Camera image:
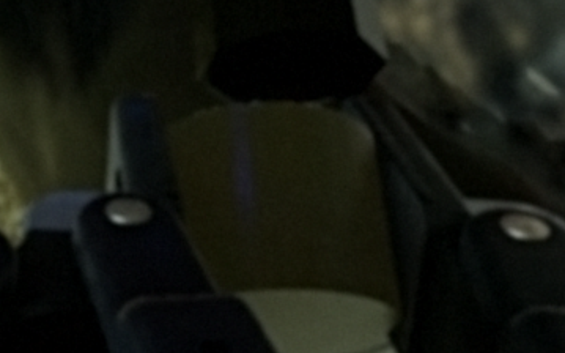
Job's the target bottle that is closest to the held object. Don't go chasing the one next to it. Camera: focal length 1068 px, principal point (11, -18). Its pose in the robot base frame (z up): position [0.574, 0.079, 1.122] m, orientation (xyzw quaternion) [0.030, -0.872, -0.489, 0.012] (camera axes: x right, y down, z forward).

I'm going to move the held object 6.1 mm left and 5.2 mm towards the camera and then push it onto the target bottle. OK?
No. That move goes the wrong way. Swing the held object's rear end 3° away from the camera, pivoting on its leading end. Shift the held object 6.1 mm right and 5.2 mm towards the camera. Then push it straight on.
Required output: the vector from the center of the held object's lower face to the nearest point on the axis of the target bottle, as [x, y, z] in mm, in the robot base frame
[-4.1, -6.9, 0.0]
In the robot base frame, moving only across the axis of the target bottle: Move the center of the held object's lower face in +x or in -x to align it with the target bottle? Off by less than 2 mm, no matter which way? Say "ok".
-x
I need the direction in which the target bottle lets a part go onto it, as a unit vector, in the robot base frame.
[0.00, 0.00, -1.00]
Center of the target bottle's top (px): (291, 72)
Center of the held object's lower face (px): (257, 151)
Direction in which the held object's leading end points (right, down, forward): [0.04, -0.83, 0.56]
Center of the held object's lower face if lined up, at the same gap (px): (300, 133)
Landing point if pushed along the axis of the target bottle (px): (250, 92)
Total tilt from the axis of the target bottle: 3°
